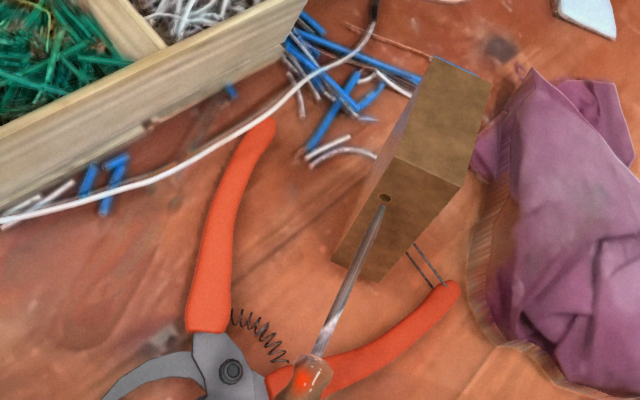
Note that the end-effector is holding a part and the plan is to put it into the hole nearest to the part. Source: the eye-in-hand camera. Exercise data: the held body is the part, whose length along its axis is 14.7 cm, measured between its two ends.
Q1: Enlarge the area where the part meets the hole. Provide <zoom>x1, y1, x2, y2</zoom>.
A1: <zoom>320, 160, 440, 280</zoom>
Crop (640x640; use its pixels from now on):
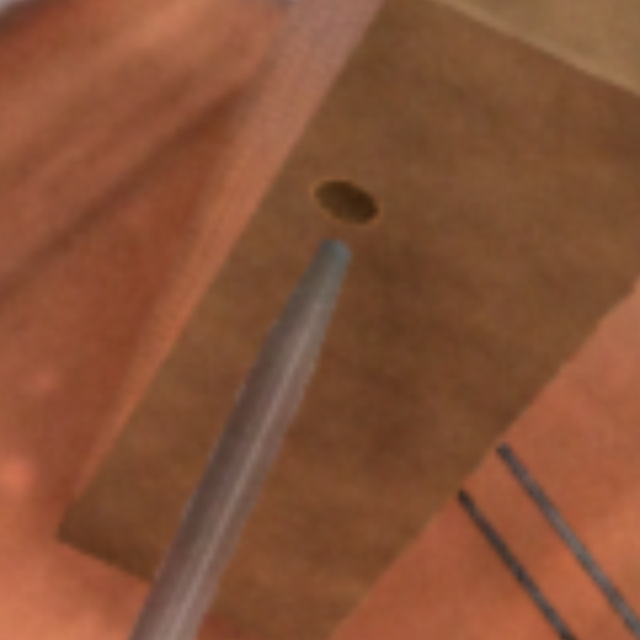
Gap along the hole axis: 6.9 mm

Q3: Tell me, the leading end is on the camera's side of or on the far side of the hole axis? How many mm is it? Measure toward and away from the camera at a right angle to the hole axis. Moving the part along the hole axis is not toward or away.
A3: Camera's side, 3.4 mm

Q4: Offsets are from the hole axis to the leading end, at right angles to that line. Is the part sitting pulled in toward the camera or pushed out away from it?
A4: Pulled in toward the camera, 3.4 mm.

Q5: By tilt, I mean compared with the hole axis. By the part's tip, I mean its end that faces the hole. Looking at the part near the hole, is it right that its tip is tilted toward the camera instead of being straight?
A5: Yes
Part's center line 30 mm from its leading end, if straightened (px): (211, 571)
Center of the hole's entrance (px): (346, 202)
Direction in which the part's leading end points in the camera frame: [0.41, -0.82, 0.39]

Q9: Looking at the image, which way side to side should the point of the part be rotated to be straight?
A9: Left

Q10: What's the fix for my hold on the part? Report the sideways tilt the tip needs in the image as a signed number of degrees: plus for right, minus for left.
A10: -2°
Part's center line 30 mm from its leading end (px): (184, 591)
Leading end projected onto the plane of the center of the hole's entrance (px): (362, 180)
